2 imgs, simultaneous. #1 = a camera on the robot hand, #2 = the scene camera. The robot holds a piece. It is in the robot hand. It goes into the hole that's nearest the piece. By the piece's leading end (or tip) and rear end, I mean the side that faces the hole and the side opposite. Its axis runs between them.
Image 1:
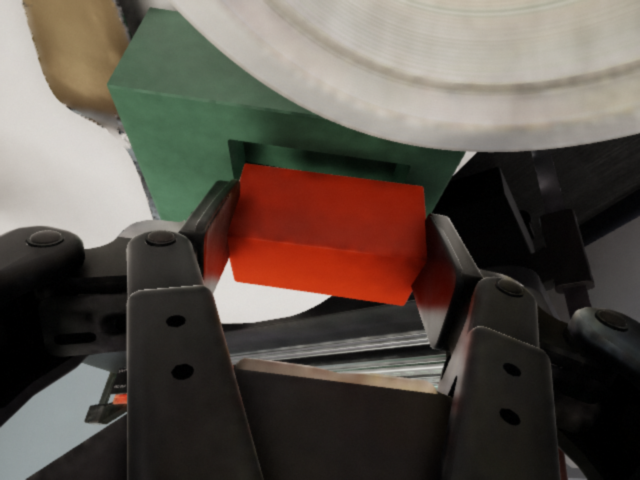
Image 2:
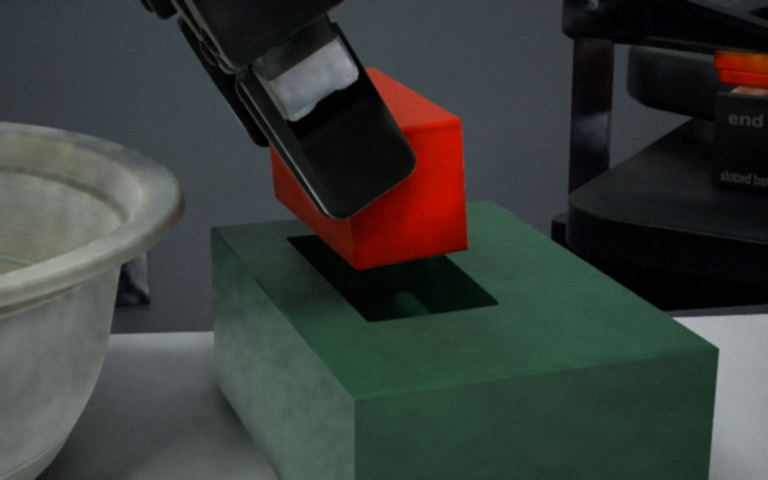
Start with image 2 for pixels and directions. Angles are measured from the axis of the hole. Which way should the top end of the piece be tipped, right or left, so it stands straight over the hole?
It should be tipped right.
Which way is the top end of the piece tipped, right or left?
It's tipped left.
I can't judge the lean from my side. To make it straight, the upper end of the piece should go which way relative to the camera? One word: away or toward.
away
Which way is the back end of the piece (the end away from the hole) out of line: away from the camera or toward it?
Toward it
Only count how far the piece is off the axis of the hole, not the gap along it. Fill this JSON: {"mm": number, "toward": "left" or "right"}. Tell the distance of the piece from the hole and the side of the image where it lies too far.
{"mm": 4.6, "toward": "left"}
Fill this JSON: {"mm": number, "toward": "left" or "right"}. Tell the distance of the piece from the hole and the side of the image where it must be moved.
{"mm": 4.6, "toward": "right"}
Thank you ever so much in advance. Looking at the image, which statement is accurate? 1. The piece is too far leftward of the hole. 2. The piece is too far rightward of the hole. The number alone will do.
1
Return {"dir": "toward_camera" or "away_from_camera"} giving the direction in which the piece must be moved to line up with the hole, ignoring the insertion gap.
{"dir": "toward_camera"}
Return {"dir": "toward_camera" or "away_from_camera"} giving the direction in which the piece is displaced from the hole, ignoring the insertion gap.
{"dir": "away_from_camera"}
